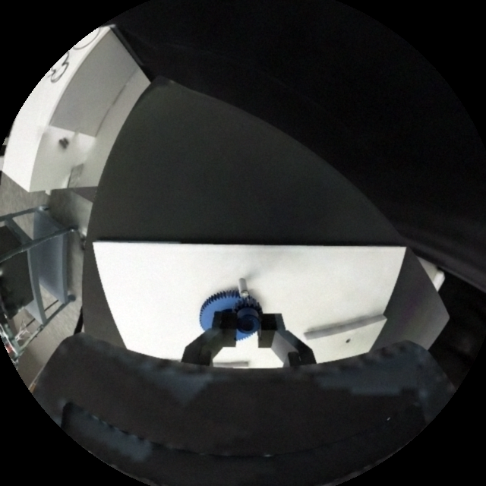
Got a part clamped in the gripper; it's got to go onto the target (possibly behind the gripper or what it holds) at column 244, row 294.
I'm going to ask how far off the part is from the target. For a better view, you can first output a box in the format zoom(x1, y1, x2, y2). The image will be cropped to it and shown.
zoom(210, 270, 310, 370)
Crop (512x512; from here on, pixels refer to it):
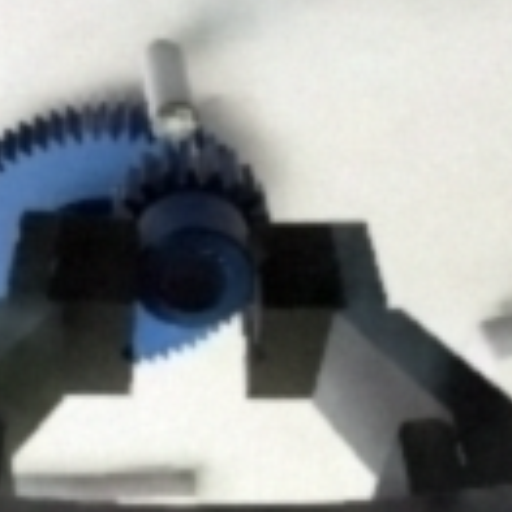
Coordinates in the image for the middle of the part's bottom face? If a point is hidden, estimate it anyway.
(188, 206)
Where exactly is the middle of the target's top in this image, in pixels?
(175, 123)
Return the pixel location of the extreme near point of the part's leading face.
(176, 138)
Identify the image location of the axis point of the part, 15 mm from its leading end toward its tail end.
(192, 258)
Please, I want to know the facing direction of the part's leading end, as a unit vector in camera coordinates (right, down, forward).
[-0.01, -0.10, 1.00]
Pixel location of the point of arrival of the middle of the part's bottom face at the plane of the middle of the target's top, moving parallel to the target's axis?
(174, 134)
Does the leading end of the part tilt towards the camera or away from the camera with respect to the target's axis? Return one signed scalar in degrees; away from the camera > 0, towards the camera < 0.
+12
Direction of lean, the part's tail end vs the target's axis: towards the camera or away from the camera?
towards
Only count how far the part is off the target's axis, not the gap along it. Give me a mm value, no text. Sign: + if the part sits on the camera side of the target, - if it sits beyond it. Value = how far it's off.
-2.0
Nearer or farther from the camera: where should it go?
nearer
